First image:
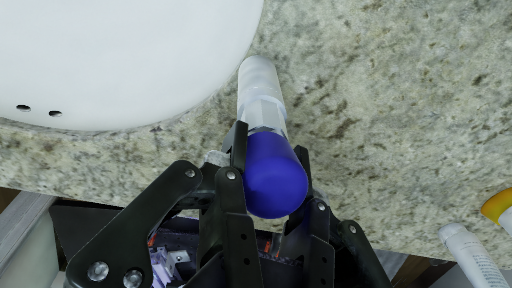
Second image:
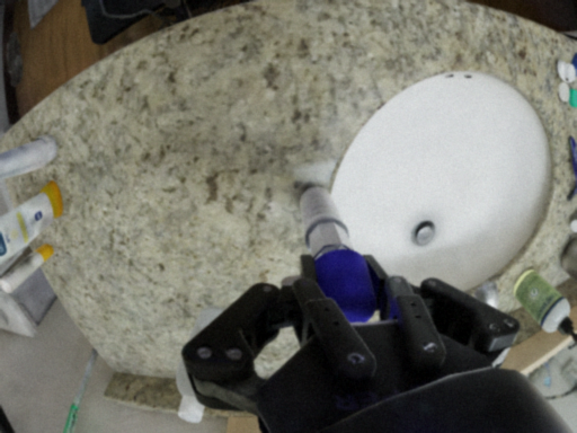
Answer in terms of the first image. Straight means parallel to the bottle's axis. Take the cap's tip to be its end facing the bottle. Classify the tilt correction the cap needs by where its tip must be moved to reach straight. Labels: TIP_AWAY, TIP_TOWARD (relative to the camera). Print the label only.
TIP_TOWARD
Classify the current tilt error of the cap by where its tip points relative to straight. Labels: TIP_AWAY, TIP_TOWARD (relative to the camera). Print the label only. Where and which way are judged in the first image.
TIP_AWAY
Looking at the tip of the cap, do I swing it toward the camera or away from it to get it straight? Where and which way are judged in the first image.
Toward
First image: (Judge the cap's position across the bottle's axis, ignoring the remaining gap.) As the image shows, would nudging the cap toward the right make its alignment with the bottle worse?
No
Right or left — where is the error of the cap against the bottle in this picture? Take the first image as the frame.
Left
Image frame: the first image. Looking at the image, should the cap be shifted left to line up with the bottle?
No
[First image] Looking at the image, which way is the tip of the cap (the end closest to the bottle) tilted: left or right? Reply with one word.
left
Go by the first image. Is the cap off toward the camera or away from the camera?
away from the camera
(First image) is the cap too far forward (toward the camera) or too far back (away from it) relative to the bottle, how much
too far back, 1.7 mm
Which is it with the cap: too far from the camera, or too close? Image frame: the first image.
Too far from the camera, 1.7 mm.
